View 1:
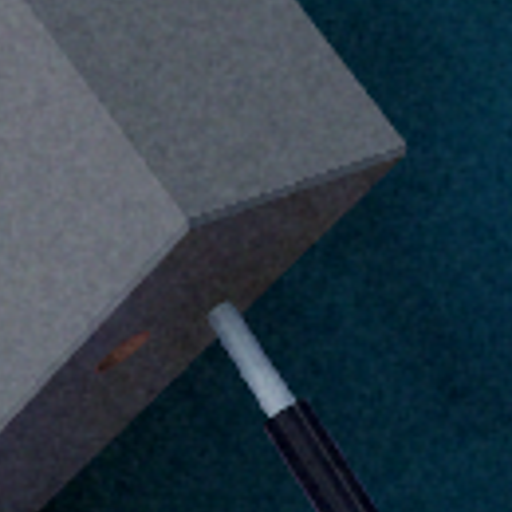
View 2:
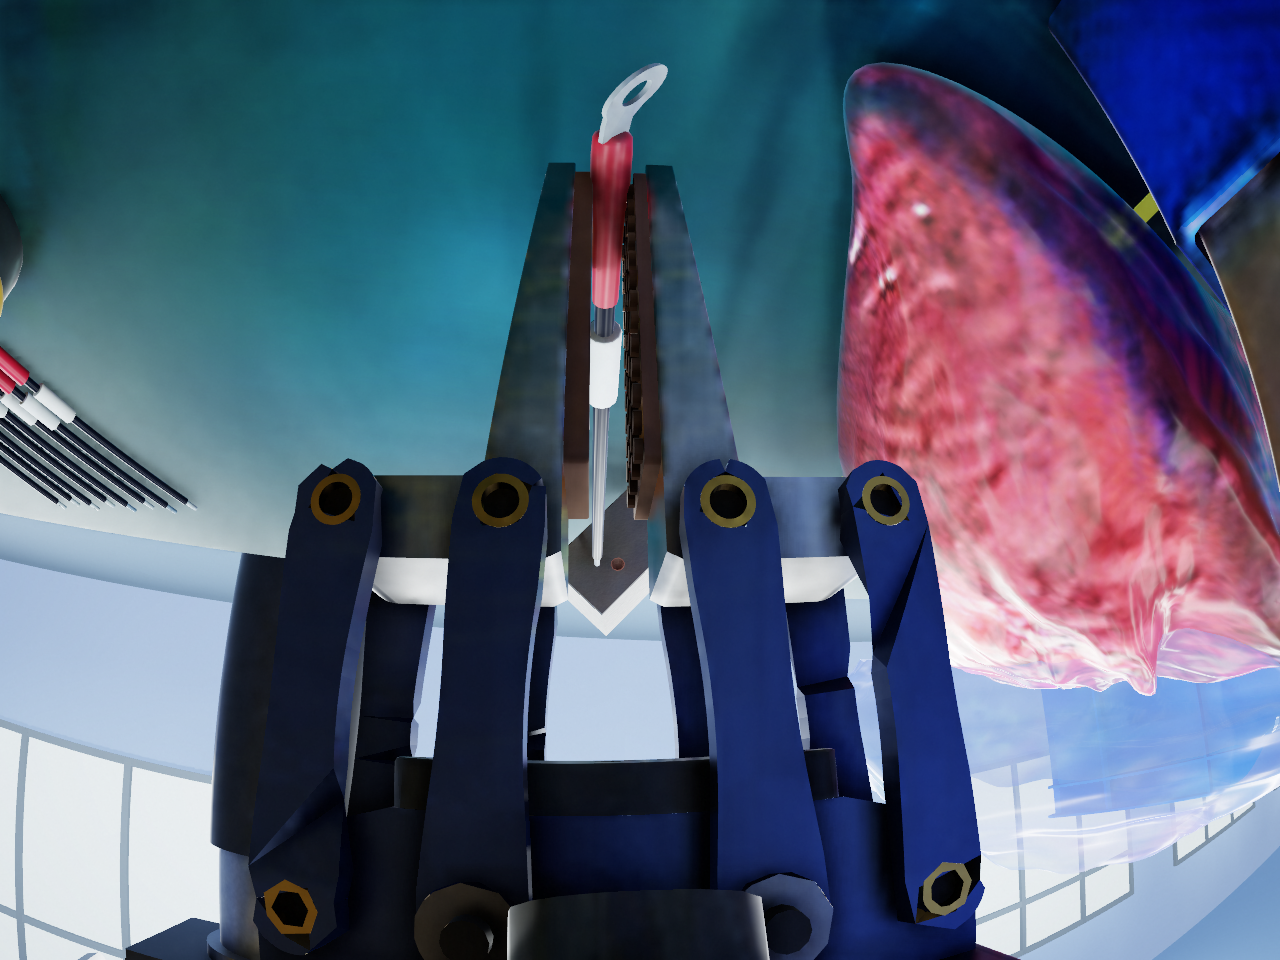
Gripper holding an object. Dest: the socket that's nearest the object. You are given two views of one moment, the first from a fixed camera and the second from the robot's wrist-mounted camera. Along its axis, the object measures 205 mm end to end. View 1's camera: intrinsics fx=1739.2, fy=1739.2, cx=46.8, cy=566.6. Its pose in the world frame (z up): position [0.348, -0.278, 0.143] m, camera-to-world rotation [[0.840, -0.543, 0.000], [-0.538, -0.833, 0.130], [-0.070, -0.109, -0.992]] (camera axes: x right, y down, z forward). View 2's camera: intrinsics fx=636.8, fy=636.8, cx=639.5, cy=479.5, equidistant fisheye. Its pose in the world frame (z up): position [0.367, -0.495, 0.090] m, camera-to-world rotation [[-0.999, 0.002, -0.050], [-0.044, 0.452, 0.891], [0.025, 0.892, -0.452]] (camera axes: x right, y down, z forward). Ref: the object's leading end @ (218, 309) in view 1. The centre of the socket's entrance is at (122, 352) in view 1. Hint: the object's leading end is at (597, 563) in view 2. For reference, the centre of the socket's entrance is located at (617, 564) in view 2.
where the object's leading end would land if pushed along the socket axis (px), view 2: (597, 565)
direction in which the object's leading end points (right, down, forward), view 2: [-0.07, 0.45, 0.89]
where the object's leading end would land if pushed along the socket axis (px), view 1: (206, 292)
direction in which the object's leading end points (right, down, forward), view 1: [-0.52, -0.85, 0.13]
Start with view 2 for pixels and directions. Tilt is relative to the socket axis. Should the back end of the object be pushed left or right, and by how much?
Left, 4°
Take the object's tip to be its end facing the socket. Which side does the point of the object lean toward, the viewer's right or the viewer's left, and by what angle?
The viewer's left, 4°
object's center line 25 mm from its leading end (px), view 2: (597, 541)
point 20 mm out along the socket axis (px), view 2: (616, 546)
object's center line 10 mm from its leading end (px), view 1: (284, 412)
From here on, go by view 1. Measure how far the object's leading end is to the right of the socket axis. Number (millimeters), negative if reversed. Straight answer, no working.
+8
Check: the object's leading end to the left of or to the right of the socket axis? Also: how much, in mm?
8 mm right
